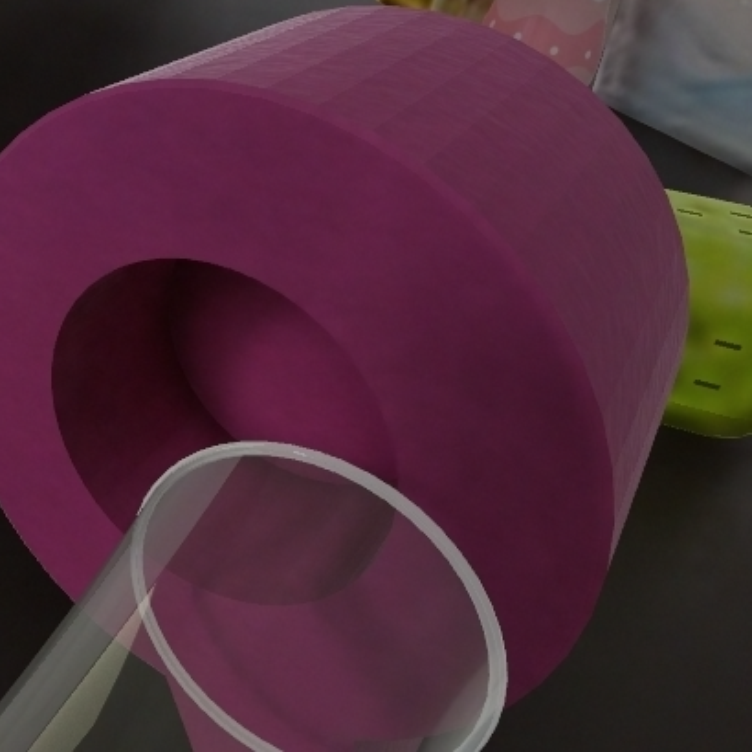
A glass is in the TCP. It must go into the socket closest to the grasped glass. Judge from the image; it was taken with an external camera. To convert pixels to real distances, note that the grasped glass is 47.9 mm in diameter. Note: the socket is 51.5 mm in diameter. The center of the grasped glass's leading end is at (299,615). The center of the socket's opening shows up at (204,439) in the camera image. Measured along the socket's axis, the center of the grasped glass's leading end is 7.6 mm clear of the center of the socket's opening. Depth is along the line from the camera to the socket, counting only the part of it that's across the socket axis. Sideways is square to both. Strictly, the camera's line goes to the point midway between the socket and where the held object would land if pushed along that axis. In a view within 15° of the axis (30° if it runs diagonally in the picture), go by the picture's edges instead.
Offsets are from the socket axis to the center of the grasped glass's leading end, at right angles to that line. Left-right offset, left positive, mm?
-23.1 mm
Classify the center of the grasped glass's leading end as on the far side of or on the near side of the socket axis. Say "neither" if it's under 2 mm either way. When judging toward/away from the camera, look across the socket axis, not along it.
far side
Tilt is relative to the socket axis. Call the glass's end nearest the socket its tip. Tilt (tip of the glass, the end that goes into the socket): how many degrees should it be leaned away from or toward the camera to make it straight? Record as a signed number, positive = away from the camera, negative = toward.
-5°
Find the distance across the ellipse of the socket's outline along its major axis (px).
398
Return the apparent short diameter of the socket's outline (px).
286
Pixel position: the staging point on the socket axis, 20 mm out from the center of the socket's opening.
(121,518)
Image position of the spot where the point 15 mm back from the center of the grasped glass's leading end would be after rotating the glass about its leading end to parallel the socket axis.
(243,694)
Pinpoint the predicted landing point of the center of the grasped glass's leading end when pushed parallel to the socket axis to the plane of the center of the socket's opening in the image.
(324,580)
